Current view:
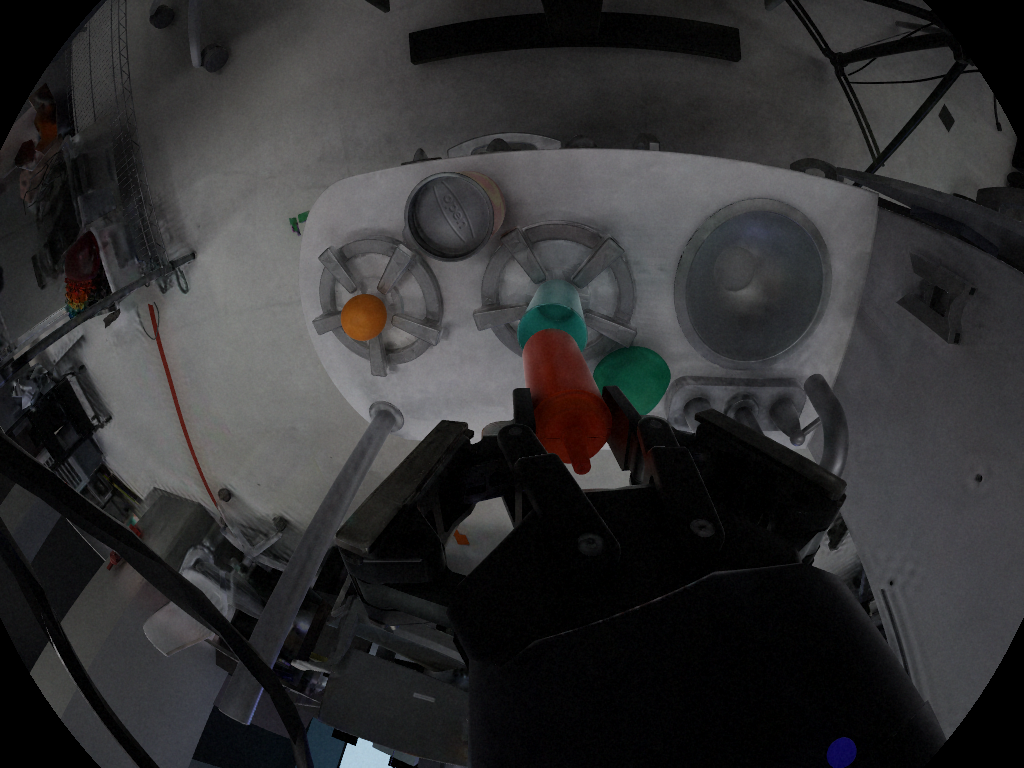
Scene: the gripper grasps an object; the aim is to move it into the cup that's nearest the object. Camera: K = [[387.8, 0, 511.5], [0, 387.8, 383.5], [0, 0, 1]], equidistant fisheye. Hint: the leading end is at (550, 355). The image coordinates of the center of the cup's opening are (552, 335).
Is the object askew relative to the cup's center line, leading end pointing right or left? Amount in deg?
left, 8 deg
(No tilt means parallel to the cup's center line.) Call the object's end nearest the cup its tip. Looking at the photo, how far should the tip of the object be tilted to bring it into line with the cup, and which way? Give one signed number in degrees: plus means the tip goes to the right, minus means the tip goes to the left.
8°
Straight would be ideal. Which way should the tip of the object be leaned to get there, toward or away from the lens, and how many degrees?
Toward the lens, 10°
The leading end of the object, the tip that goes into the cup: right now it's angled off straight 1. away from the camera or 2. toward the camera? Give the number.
1
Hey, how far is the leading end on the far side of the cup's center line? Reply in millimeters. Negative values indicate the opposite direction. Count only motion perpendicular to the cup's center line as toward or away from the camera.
-2.3
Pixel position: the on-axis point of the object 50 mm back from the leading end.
(561, 391)
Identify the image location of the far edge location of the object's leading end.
(547, 381)
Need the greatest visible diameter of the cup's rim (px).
67 px
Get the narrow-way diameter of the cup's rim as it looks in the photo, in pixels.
60 px
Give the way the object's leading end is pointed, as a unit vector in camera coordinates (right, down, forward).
[-0.01, -0.42, 0.91]
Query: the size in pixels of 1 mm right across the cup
1.5
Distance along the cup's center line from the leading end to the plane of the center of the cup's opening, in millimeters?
30.9 mm
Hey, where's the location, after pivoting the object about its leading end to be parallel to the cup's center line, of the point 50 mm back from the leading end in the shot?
(544, 403)
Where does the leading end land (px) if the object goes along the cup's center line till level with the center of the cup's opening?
(553, 333)
